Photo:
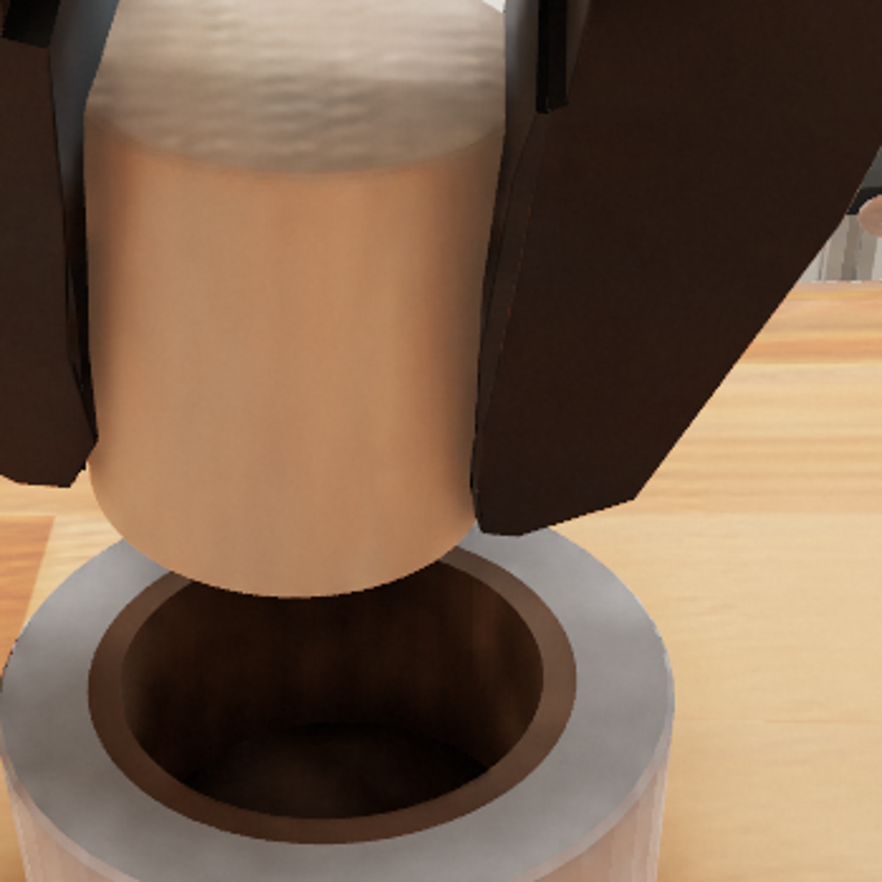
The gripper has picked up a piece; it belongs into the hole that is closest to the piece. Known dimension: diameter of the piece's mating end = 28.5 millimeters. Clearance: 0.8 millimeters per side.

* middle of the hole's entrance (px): (329,669)
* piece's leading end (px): (289,469)
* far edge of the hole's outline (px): (320,544)
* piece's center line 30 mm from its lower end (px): (300,63)
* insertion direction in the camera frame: [0.08, 0.76, 0.64]
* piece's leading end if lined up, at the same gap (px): (322,537)
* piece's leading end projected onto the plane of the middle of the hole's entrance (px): (297,599)
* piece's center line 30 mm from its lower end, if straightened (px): (263,51)
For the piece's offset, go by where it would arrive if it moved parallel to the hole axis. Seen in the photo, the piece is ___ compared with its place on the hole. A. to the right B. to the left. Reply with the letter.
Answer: B
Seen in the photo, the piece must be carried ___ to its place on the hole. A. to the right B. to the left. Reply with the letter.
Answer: A
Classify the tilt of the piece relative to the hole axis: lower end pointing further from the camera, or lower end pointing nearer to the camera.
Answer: further
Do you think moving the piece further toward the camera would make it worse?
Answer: No
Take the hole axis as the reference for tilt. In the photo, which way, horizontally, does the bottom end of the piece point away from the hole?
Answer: Left
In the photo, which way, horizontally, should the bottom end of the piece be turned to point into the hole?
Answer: Right
